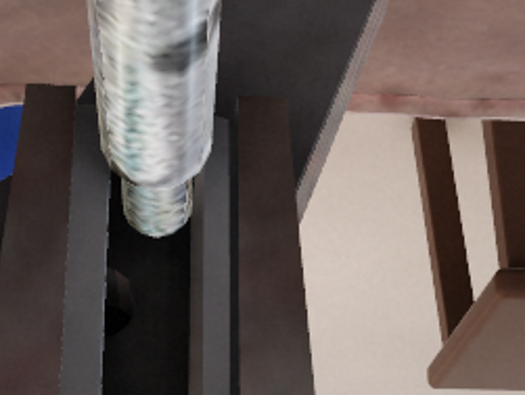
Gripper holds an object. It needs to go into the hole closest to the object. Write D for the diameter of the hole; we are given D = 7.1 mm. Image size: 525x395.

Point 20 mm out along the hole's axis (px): (82, 213)
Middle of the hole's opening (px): (97, 302)
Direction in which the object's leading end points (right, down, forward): [-0.06, 0.38, 0.92]
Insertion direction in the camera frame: [-0.05, 0.40, 0.92]
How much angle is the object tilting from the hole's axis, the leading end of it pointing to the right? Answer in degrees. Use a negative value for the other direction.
-1
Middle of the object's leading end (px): (157, 207)
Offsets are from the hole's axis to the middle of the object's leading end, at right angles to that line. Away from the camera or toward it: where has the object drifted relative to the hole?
Away from it
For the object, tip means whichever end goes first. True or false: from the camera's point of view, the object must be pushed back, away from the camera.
False
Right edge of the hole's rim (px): (136, 298)
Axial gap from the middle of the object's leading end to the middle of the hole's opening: 4 mm
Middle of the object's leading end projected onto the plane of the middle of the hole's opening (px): (158, 226)
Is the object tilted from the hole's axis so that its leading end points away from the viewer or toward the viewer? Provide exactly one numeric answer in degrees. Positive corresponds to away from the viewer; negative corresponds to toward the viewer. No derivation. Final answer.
1
